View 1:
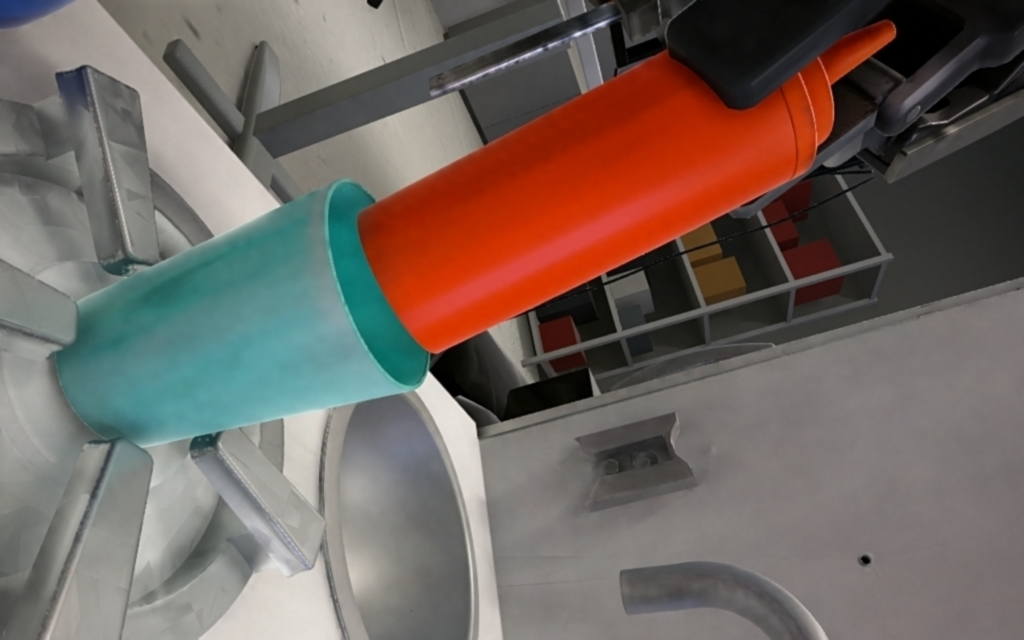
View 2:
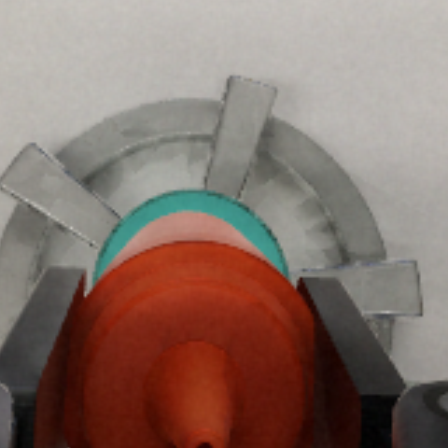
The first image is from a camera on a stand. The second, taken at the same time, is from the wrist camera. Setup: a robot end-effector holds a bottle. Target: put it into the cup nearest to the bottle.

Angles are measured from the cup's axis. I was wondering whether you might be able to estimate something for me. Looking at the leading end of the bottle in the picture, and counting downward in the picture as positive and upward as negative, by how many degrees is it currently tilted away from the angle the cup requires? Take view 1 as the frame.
+9°

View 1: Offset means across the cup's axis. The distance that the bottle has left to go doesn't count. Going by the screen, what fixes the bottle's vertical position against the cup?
Bring it higher

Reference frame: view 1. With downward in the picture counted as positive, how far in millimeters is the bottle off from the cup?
+0.7 mm

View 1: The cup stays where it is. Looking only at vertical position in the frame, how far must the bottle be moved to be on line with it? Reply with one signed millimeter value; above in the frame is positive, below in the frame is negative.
+0.7 mm

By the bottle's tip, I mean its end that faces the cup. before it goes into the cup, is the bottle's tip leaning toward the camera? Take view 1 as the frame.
yes

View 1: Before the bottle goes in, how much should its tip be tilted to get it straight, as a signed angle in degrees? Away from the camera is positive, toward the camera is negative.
+4°

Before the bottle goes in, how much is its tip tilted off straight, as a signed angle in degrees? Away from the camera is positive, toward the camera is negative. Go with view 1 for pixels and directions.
-4°
